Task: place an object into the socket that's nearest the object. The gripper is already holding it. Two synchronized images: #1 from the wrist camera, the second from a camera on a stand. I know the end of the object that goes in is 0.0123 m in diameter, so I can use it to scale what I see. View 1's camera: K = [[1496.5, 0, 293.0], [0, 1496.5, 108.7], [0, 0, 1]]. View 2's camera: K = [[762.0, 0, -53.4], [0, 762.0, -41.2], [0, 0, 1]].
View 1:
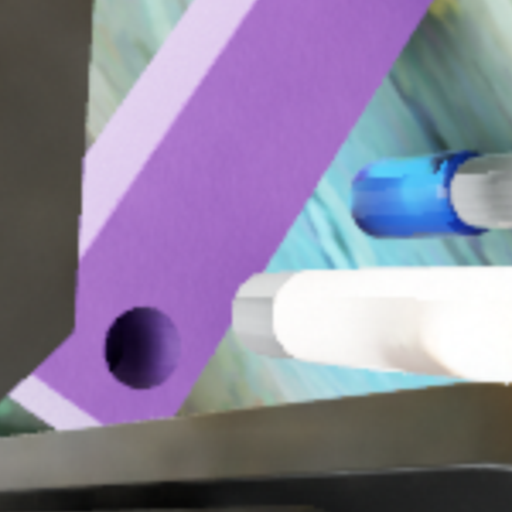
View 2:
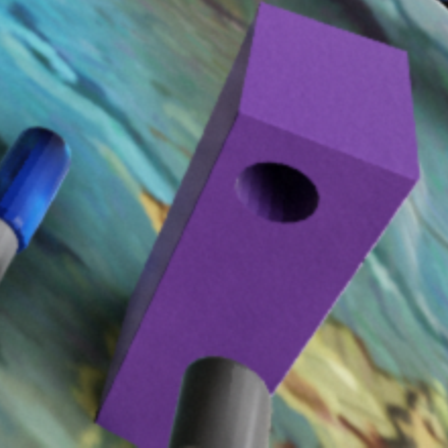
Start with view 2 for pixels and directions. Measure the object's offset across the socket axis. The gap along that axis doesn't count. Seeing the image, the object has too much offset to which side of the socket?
The left

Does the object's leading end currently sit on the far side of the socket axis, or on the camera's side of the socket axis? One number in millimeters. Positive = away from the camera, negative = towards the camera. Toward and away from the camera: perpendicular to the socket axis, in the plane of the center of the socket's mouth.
7.2

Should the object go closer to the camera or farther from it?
Closer

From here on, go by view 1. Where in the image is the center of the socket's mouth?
(143, 348)

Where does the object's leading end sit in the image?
(264, 313)

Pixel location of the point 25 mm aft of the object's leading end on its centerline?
(348, 317)

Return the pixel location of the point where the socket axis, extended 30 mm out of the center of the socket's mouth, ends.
(220, 353)

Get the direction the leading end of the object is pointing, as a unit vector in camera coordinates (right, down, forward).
[-0.45, 0.10, 0.89]

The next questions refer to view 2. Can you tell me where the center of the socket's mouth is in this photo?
(276, 193)

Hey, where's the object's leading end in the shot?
(228, 379)

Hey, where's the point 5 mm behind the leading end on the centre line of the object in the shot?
(223, 410)

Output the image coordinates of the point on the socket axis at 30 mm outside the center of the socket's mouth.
(259, 338)

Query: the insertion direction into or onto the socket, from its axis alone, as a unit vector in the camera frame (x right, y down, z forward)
[0.42, -0.44, 0.79]

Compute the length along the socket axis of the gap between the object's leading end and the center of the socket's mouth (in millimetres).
32.5

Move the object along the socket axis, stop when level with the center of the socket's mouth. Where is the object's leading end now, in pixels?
(252, 219)

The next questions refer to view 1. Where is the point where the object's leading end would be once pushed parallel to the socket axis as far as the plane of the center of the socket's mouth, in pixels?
(175, 312)
